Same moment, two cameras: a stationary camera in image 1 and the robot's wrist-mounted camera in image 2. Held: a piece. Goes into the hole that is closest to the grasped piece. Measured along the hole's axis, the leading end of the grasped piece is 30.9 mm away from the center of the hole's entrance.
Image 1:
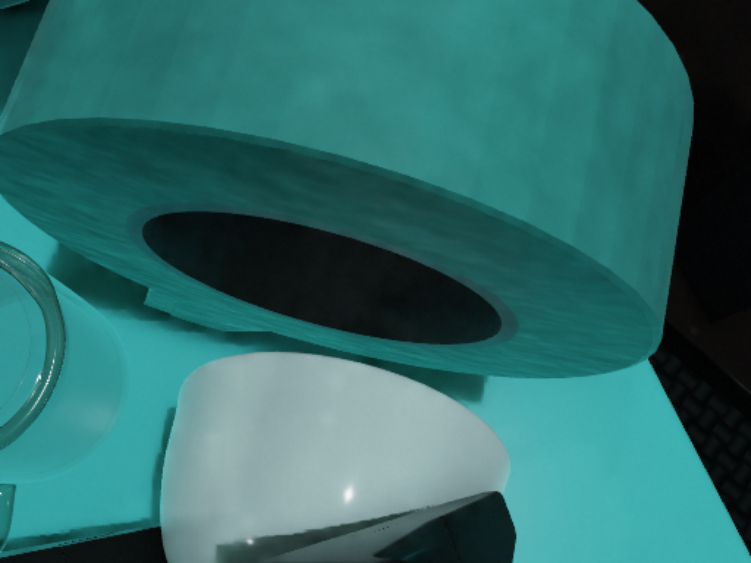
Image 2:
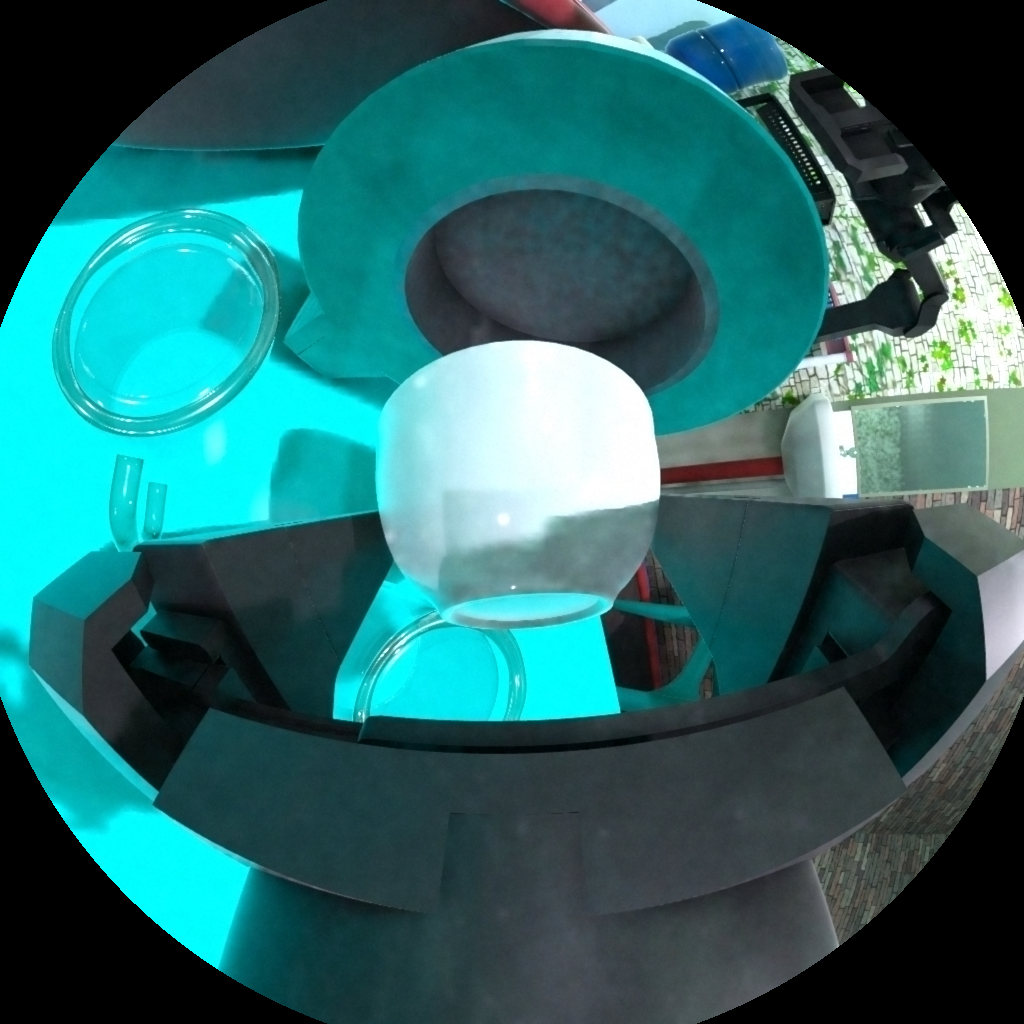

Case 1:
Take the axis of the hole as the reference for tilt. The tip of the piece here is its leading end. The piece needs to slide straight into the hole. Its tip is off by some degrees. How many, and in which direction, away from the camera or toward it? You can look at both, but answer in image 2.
14.8 degrees, away from the camera.
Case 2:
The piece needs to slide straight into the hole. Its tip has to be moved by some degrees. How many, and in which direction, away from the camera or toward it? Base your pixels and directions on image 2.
14.8 degrees, toward the camera.
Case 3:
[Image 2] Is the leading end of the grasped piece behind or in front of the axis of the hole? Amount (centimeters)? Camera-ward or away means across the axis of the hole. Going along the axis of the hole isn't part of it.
2.4 cm behind
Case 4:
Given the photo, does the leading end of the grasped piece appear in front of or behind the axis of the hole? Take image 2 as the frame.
behind
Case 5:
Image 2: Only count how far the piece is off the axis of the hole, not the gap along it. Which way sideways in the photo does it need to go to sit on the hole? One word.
right
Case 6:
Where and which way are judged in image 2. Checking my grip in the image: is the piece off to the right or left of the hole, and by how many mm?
Left, 3 mm
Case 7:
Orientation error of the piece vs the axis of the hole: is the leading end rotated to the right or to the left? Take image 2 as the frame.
left
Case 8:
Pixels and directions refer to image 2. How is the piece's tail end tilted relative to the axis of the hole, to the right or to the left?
right
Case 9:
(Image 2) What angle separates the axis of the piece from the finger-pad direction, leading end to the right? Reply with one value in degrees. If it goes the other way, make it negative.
-1.3
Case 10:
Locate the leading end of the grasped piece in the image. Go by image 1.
[342, 439]
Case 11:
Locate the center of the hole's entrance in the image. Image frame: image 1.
[321, 288]
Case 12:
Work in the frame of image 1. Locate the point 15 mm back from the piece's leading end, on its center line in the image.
[328, 497]
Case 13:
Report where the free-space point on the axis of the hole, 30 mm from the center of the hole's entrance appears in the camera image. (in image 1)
[287, 414]
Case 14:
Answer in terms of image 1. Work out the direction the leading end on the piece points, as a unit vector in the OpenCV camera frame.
[0.20, -0.80, 0.57]
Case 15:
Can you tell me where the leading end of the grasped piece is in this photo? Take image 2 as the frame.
[515, 450]
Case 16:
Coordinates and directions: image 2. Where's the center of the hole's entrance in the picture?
[550, 322]
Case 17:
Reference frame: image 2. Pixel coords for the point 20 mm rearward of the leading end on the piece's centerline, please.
[519, 509]
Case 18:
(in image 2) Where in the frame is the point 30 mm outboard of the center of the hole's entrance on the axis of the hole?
[534, 411]
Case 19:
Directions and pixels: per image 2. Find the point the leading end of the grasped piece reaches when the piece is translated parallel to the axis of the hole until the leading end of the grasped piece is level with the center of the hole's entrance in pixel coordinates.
[532, 368]
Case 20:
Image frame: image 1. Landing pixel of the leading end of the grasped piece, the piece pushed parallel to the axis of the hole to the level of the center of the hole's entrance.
[372, 321]
